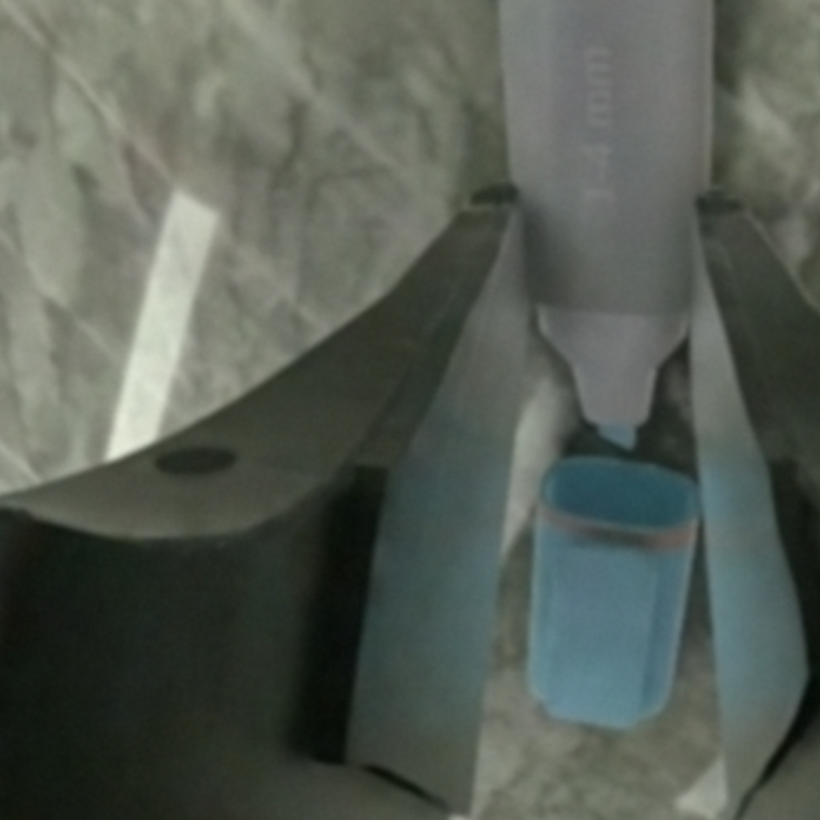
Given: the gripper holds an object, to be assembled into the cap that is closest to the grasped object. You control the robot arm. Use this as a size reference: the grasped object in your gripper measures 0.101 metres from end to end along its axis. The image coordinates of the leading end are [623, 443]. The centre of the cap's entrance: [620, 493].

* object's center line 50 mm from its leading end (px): [616, 121]
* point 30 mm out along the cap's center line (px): [637, 320]
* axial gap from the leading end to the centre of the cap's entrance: 11.2 mm
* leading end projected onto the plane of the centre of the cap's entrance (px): [617, 504]

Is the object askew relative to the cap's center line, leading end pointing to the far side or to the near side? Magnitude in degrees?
far side, 5°

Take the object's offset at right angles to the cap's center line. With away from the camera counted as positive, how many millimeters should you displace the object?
2.4 mm

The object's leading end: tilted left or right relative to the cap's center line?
right

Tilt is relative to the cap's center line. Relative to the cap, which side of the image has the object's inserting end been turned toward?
Right
